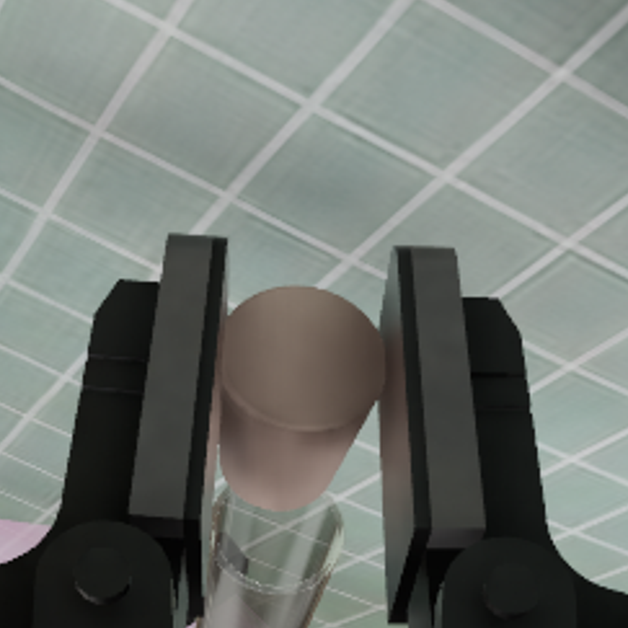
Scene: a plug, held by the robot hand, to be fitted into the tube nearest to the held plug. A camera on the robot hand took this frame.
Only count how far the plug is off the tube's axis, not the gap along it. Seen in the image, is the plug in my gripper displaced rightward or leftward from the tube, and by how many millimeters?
Leftward, 2.3 mm
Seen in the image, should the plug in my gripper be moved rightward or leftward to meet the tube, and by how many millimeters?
Rightward, 2.3 mm
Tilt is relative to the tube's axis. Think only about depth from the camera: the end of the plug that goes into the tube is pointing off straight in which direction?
Toward the camera
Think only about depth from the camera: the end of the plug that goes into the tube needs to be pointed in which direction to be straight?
Away from the camera
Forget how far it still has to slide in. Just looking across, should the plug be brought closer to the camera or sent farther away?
closer
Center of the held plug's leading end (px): [277, 459]
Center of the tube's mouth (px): [277, 528]
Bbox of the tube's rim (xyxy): [216, 473, 337, 584]
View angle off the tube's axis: 21°
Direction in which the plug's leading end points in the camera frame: [-0.14, 0.68, 0.72]
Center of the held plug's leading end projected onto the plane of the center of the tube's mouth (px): [268, 496]
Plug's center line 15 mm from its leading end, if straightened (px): [289, 410]
